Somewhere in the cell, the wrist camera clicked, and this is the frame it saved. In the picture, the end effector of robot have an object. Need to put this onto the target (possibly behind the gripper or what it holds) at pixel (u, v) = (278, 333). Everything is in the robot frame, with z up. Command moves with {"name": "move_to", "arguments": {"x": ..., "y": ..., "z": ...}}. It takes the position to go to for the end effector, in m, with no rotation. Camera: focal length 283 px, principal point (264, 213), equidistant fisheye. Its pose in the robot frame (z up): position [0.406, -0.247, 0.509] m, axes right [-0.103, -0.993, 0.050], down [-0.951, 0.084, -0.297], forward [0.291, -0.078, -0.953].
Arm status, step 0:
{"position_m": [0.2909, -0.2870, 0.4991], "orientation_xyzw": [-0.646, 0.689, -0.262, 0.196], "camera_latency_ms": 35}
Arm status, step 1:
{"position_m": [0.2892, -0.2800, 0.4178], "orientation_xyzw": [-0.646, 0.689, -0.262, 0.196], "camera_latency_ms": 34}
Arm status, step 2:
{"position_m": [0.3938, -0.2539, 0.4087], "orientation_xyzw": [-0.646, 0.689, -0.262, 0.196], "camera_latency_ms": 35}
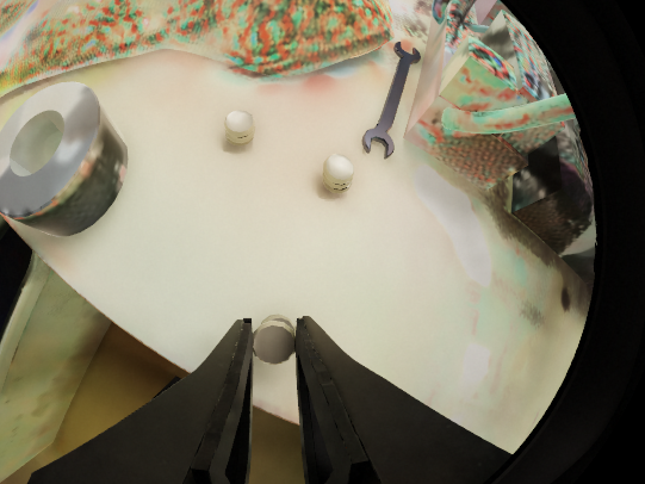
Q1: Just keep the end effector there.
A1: {"name": "move_to", "arguments": {"x": 0.3938, "y": -0.2539, "z": 0.4087}}

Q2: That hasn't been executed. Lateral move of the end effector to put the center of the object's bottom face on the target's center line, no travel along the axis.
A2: {"name": "move_to", "arguments": {"x": 0.3936, "y": -0.2578, "z": 0.4087}}

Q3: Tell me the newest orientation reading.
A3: [-0.646, 0.689, -0.262, 0.196]

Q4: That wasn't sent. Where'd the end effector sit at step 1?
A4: [0.2892, -0.2800, 0.4178]

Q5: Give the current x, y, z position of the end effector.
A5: [0.3938, -0.2539, 0.4087]
